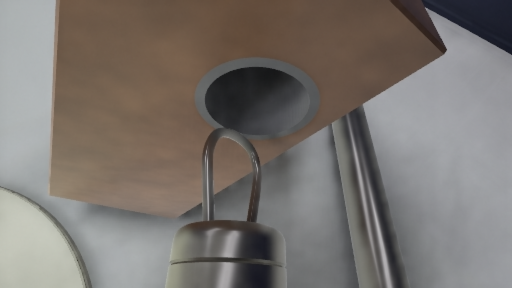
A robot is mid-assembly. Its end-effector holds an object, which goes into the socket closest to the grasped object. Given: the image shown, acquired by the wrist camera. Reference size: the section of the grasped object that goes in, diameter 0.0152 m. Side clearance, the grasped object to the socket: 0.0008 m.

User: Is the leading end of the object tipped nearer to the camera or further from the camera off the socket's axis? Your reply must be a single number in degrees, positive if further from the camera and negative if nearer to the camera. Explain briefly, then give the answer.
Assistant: If it were straight, the object would be seen about 56° from end-on
It's seen about 58° from end-on
Its rear end leans 58 - 56 = 2° further from the camera, so its leading end points nearer to the camera
So: -2
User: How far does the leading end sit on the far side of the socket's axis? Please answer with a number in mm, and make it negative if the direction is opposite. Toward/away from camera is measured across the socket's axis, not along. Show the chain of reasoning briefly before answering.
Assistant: Leading end at (236,132), socket at (257,106)
Gap along the axis ≈ 2.1 mm
Pushed straight in, it lands at (237,122)
Its miss has a component of 17.1 px further from the camera
Scale that way ≈ 3.62 px/mm
Offset = 17.1 / 3.62 = 4.7 mm
So: 4.7
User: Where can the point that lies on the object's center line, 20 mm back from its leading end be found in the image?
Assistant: (228,258)
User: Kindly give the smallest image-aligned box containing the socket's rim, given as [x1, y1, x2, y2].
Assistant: [204, 67, 309, 135]
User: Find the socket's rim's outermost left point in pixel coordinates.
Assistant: (204,103)
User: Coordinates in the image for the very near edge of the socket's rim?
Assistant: (261,66)
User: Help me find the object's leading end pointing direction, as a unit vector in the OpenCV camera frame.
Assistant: [0.02, -0.86, 0.50]
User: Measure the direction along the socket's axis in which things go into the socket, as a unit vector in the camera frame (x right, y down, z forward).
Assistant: [0.03, -0.85, 0.52]
